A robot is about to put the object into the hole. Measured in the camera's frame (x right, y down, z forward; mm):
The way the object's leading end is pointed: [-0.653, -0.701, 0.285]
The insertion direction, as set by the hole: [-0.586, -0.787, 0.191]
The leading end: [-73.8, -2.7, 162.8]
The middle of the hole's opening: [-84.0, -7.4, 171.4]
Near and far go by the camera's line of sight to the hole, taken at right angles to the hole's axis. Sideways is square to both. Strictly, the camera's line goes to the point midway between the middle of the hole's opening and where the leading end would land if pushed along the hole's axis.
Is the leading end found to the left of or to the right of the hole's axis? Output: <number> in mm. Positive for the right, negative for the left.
2.7

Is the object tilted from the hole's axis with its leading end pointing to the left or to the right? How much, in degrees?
Left, 4 degrees

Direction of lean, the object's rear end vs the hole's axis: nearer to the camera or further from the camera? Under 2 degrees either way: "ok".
Nearer

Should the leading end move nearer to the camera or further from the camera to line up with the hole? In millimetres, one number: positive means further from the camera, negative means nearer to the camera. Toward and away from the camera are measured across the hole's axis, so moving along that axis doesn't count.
8.0
